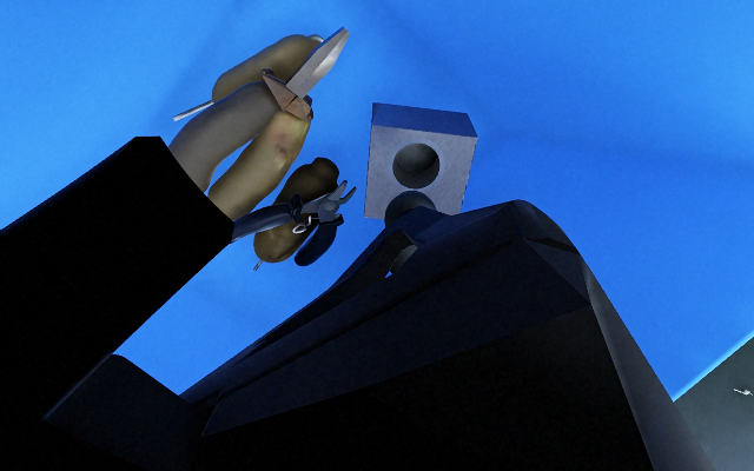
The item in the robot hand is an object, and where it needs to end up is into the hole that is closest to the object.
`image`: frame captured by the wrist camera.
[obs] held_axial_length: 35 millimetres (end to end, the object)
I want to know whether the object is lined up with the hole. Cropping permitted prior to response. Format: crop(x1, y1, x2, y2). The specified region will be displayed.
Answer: crop(310, 100, 490, 280)
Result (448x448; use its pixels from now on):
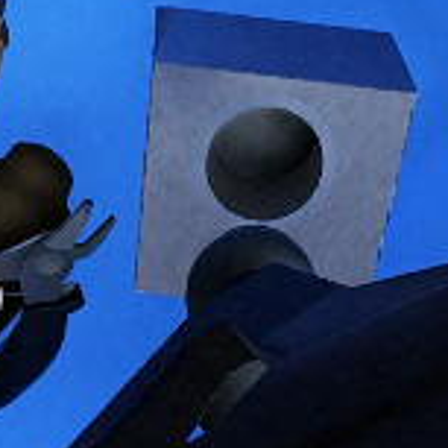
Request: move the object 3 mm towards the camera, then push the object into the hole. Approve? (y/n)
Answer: Yes. It's already straight, so go ahead.
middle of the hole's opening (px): (263,165)
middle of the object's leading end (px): (254,267)
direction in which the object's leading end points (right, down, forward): [0.12, -0.50, 0.86]
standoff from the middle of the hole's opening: 35 mm
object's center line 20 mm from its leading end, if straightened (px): (251,336)
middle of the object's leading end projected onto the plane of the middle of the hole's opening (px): (259,182)
